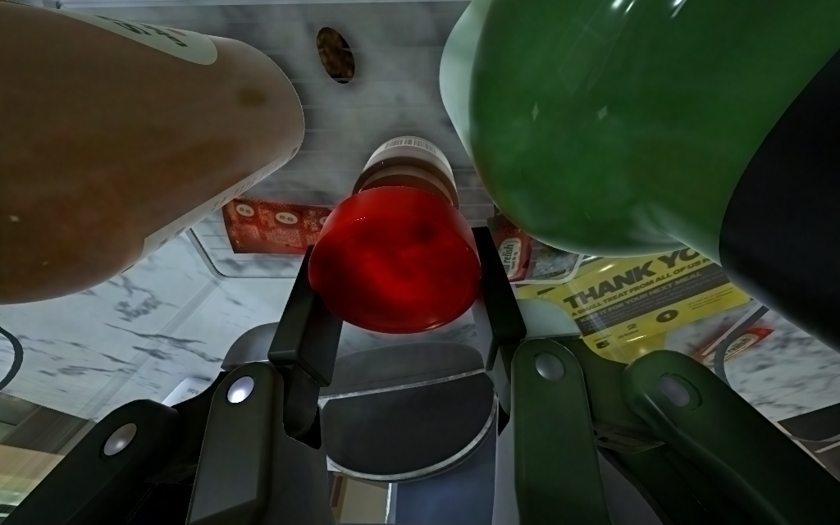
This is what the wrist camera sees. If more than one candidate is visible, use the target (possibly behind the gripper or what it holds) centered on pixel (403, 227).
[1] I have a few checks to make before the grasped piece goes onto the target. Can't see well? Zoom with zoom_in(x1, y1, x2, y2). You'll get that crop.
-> zoom_in(290, 110, 530, 350)
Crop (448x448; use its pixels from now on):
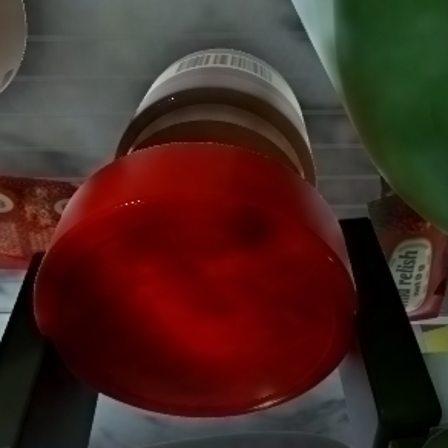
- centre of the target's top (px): [210, 218]
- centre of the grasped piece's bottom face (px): [203, 272]
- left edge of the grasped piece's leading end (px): [57, 255]
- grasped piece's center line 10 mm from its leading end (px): [199, 319]
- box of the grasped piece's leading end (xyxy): [57, 141, 346, 361]
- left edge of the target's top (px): [110, 202]
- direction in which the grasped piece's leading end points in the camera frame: [0.00, -0.68, 0.74]
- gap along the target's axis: 24.0 mm
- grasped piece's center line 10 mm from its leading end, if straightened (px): [197, 314]
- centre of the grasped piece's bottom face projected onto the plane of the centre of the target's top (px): [213, 202]
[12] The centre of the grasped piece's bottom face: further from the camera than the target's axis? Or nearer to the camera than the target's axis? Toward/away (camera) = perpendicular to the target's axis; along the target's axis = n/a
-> nearer
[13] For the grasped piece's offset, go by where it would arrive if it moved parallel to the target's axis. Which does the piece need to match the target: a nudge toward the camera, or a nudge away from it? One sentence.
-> It needs a nudge away from the camera.
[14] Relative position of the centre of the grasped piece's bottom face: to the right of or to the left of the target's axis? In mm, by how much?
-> 0.0 mm
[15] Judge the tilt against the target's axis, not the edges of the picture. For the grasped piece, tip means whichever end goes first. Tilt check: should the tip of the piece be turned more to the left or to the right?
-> right
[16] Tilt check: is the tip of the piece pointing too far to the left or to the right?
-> left
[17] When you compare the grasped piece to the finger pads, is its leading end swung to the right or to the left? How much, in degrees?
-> 2 degrees right
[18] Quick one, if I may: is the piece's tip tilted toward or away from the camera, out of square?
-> Toward
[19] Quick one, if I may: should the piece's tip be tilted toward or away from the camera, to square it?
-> Away
